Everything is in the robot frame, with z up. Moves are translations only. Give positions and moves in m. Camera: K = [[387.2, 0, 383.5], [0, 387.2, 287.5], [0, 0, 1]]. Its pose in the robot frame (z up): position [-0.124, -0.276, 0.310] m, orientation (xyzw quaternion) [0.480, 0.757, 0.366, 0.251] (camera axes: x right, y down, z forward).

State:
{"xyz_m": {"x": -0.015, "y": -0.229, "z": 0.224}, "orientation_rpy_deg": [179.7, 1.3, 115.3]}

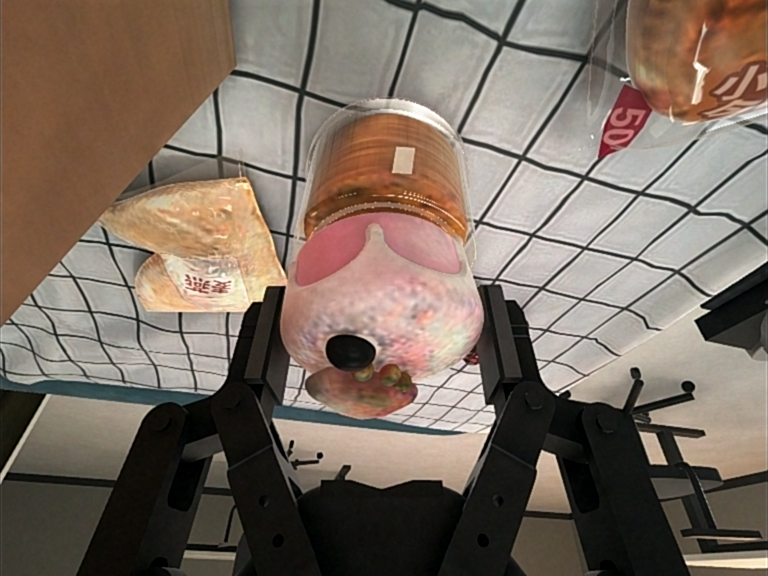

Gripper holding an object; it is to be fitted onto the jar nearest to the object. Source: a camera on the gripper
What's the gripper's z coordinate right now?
0.224 m

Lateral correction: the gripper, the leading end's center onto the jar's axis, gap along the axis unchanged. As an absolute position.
{"x": -0.004, "y": -0.223, "z": 0.224}
